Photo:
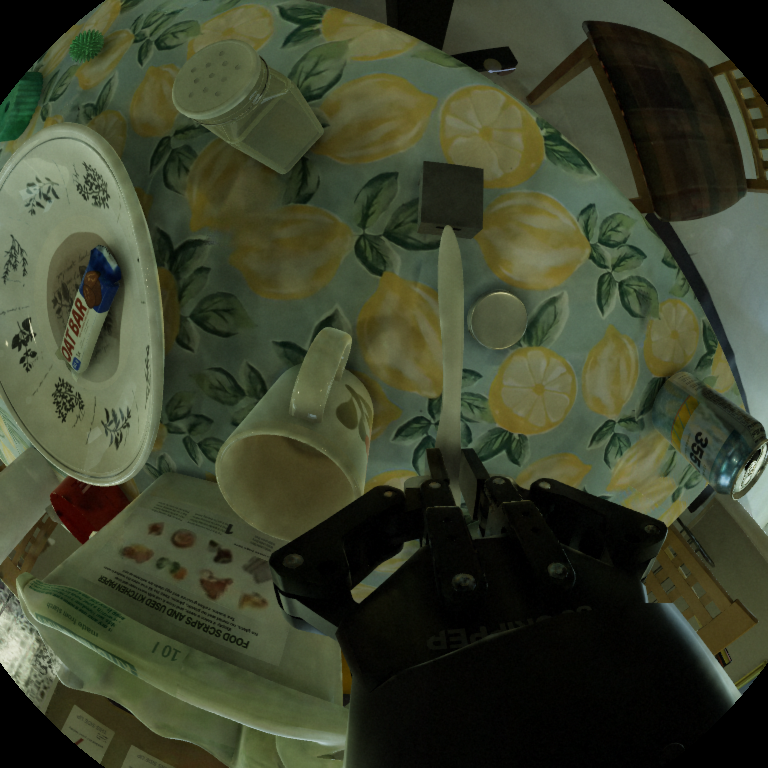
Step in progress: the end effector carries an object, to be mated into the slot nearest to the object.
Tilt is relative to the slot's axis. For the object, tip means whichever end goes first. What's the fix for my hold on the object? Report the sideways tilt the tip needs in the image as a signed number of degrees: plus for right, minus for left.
6°

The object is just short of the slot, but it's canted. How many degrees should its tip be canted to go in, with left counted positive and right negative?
-6°

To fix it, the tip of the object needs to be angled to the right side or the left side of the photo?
It needs to be angled to the right side.

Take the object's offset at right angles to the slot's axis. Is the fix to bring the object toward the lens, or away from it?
Away from the lens, 9.8 mm.
